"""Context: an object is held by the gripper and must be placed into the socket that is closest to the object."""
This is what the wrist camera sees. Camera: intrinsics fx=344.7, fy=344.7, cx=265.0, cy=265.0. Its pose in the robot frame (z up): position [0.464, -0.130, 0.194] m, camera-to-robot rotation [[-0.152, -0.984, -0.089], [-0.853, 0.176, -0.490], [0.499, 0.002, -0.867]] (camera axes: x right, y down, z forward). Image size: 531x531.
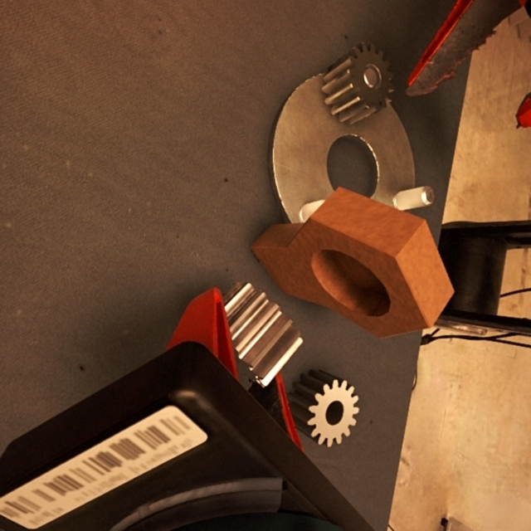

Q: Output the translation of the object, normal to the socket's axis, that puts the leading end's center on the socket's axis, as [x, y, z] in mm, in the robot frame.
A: [-10.6, -6.5, 17.9]

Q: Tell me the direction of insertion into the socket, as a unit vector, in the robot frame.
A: [0.52, -0.86, 0.00]

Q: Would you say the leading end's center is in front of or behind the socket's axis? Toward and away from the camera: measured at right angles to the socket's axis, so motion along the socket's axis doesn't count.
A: Behind

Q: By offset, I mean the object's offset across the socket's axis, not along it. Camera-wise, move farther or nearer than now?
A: Nearer

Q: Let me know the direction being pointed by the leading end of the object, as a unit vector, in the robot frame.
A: [0.52, -0.85, 0.00]
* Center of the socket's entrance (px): (348, 284)
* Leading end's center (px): (266, 313)
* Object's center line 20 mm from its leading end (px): (237, 344)
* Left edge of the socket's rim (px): (313, 254)
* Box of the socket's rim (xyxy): [311, 249, 390, 316]
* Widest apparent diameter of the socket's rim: 93 px
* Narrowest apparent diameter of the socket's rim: 44 px
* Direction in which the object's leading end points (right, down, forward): [0.65, -0.66, 0.37]
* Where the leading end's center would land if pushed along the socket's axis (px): (311, 264)
